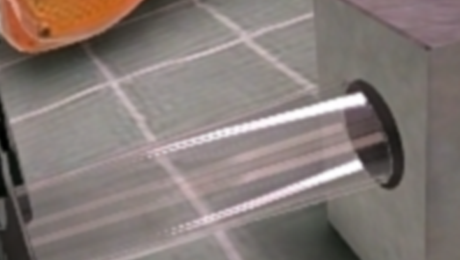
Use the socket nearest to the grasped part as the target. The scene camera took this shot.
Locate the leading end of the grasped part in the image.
[363, 130]
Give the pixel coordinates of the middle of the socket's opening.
[371, 134]
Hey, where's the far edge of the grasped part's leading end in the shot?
[347, 134]
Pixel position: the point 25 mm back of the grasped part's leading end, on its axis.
[223, 173]
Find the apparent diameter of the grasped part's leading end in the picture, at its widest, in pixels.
112 px
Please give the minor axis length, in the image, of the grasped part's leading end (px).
36 px
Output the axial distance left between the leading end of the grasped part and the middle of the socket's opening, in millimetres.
2.0 mm
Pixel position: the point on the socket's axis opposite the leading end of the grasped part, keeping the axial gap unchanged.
[360, 137]
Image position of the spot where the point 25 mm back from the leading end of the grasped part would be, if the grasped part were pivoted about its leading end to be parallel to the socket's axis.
[222, 165]
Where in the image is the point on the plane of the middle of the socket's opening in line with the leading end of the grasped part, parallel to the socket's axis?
[375, 127]
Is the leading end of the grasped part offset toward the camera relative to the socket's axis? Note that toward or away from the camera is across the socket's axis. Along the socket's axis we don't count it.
yes
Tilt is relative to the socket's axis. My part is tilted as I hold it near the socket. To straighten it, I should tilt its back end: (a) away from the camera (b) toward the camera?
b
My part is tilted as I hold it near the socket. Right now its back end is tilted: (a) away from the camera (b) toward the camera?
a
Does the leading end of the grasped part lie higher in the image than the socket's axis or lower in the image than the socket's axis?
higher
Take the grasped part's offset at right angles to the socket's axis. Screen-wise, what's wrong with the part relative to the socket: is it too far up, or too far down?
It's too far up on the screen.
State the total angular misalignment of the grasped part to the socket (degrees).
6°
